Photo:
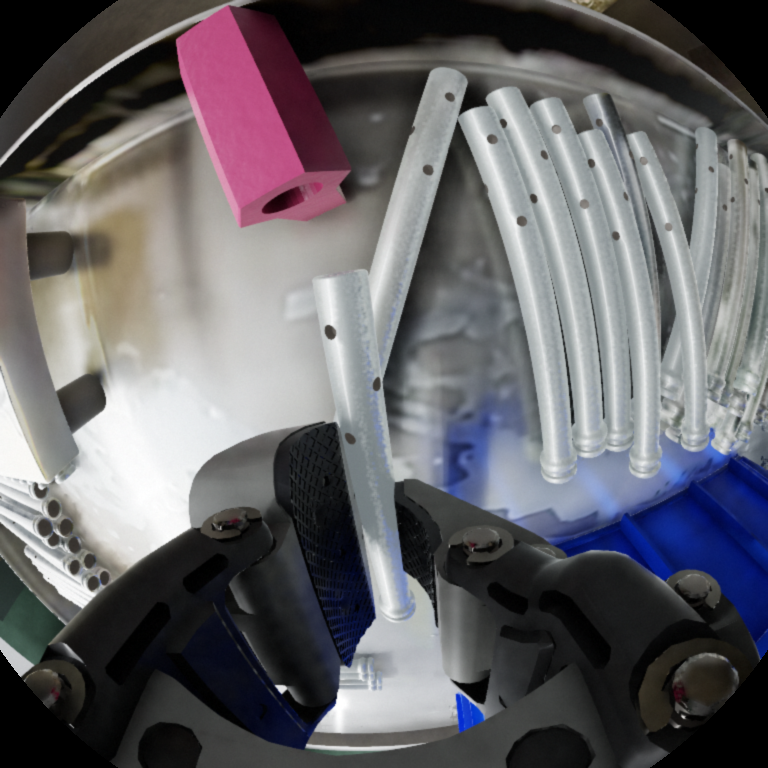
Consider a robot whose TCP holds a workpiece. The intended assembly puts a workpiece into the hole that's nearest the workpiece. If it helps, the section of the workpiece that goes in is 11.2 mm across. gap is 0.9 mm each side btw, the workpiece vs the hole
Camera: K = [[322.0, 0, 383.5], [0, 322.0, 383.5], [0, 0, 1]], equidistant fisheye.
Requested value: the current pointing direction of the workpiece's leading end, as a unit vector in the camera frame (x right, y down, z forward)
[-0.12, -0.91, -0.40]
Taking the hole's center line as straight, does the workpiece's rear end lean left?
yes
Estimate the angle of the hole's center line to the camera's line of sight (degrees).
74°
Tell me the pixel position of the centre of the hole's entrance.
[292, 198]
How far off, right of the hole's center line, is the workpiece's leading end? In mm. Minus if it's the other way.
2.5
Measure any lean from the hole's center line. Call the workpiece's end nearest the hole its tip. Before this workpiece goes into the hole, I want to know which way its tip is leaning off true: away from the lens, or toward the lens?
Toward the lens
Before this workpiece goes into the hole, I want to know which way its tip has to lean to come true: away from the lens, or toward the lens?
Away from the lens
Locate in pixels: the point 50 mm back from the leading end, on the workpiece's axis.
[372, 474]
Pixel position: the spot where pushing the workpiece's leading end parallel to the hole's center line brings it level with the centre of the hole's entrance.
[304, 193]
